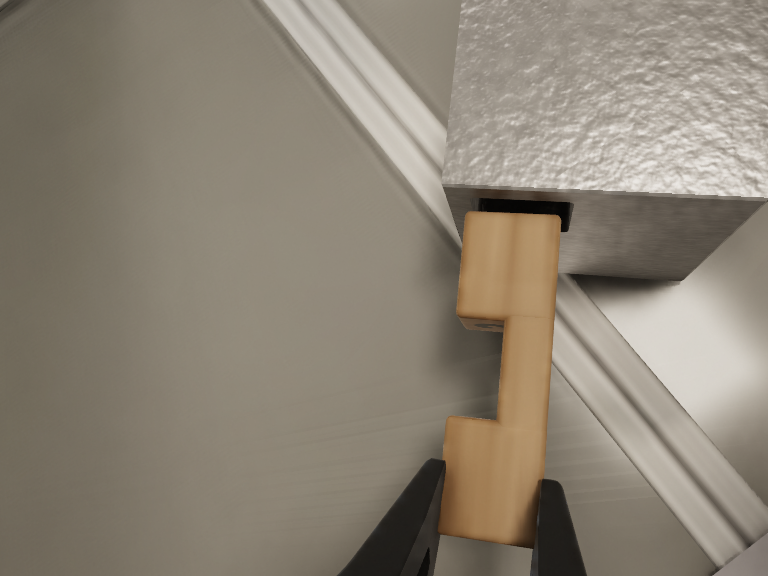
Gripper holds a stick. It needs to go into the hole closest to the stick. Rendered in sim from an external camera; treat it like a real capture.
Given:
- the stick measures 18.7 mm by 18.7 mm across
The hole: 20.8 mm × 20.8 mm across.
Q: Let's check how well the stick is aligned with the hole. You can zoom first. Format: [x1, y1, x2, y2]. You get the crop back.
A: [300, 126, 750, 576]
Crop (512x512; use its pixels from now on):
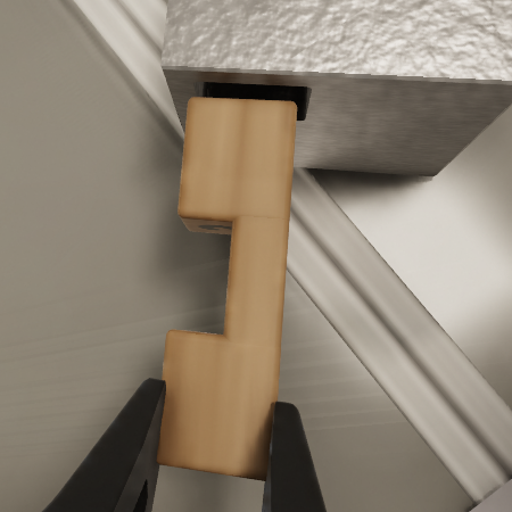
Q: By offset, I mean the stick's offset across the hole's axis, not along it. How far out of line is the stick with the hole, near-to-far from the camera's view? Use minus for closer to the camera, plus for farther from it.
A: -4.4 mm
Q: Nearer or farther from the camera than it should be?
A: nearer
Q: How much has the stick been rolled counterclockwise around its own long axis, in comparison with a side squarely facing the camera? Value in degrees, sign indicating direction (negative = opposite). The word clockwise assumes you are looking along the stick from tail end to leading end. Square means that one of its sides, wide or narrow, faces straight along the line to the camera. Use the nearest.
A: 2
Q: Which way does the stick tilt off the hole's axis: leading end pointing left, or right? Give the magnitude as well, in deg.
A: Left, 1°
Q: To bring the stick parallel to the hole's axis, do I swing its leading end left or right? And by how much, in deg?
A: Right, 1°
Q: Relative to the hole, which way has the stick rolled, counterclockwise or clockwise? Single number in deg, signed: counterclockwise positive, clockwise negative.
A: 0
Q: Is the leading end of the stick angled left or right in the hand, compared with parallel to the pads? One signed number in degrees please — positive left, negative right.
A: 3
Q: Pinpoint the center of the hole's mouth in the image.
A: [251, 102]
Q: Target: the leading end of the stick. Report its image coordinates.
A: [242, 112]
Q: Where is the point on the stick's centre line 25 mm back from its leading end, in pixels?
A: [232, 247]
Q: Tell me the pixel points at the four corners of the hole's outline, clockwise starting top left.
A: [192, 81], [312, 87], [304, 121], [201, 115]
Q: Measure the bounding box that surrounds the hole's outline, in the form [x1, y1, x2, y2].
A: [192, 81, 312, 121]
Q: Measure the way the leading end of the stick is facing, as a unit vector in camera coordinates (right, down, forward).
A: [0.11, -0.98, 0.18]
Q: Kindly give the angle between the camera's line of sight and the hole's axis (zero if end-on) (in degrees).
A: 72°
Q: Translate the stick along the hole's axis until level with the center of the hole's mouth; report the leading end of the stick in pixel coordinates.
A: [244, 94]
